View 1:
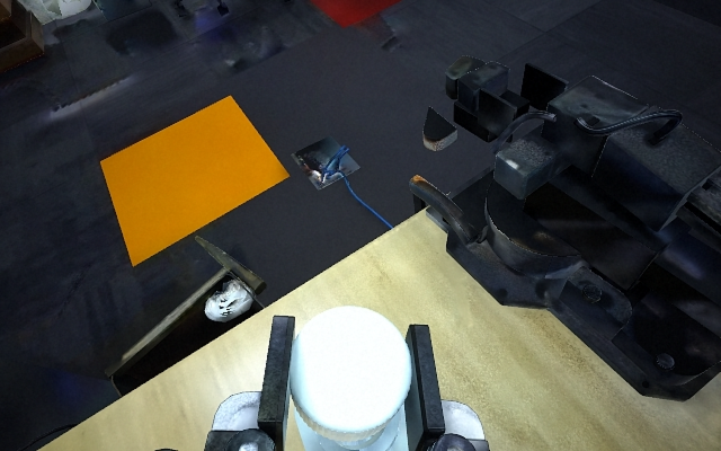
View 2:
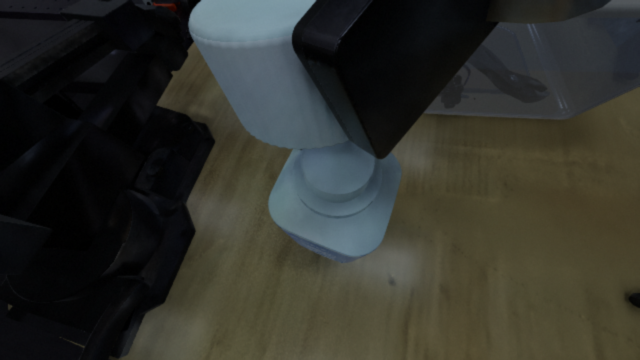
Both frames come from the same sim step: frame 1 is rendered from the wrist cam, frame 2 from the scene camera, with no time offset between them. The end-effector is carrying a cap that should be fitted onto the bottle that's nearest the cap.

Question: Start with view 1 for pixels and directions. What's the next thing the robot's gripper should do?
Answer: Swing the cap's rear end 14 degrees to the left and 2 degrees toward the top of the picture, pivoting on its leading end. Shift the cap 4.9 mm to the left and 2.8 mm toward the bottom of the picture. Then push it straight on.

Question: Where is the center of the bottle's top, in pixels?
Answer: [351, 408]

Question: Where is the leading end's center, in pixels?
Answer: [347, 378]

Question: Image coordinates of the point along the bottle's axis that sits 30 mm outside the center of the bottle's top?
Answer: [335, 390]

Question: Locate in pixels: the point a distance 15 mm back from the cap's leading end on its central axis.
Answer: [349, 368]

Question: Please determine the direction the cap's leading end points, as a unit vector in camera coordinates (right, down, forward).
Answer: [-0.08, 0.53, 0.84]

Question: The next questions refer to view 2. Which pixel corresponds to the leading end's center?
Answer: [319, 88]

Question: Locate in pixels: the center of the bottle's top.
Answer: [337, 159]

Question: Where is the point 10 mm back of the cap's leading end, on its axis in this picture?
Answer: [310, 44]

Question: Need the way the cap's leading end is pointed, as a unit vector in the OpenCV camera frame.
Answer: [0.18, 0.57, 0.80]

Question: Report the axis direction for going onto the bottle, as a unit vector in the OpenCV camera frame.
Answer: [0.04, 0.39, 0.92]

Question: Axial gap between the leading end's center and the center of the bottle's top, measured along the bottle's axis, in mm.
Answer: 33.8 mm

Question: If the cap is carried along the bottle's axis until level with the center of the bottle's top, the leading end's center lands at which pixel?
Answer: [323, 155]

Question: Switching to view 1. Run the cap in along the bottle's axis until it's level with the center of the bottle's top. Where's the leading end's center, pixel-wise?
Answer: [362, 400]

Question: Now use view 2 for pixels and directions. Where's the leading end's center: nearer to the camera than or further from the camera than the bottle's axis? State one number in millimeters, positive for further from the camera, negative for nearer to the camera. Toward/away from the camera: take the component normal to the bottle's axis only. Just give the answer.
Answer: 1.6
